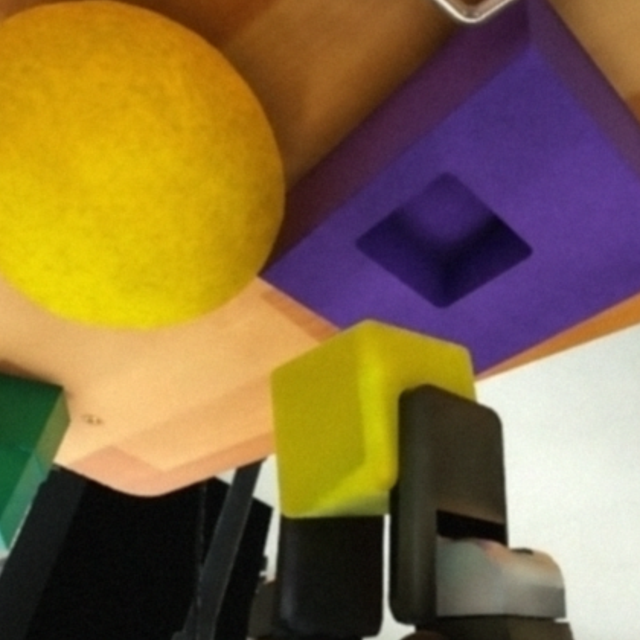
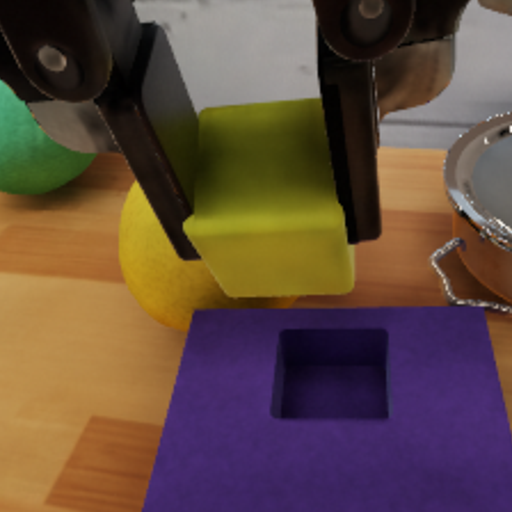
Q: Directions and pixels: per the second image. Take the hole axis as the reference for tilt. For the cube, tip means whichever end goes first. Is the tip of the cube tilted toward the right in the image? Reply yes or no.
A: yes

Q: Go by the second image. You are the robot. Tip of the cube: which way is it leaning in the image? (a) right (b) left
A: a

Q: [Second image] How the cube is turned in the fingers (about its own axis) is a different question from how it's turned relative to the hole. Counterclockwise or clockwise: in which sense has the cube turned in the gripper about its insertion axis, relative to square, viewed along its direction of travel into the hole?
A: Clockwise

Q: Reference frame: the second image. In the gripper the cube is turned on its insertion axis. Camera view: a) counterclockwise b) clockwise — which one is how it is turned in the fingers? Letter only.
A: b

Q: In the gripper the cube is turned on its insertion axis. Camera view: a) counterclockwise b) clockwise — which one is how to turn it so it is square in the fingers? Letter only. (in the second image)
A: a

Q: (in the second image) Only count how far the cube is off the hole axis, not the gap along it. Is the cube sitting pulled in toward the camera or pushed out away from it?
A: Pushed out away from the camera, 11.6 mm.

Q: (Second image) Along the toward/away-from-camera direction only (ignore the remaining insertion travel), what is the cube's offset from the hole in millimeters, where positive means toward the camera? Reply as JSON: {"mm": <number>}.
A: {"mm": -11.6}

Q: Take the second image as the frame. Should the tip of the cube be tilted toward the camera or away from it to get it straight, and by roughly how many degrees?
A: Toward the camera, 20.2°

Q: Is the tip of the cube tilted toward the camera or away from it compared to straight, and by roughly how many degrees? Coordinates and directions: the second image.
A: Away from the camera, 20.2°

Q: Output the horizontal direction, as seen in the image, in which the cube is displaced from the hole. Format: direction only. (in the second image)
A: left

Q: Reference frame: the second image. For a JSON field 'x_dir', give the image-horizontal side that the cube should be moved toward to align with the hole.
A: right

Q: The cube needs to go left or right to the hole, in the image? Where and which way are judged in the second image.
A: Right

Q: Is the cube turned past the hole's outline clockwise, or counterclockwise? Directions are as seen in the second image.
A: clockwise

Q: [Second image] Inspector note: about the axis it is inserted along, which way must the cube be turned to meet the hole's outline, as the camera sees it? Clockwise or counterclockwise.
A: counterclockwise

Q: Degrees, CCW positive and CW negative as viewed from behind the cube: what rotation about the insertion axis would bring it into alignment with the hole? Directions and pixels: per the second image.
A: 1.8°
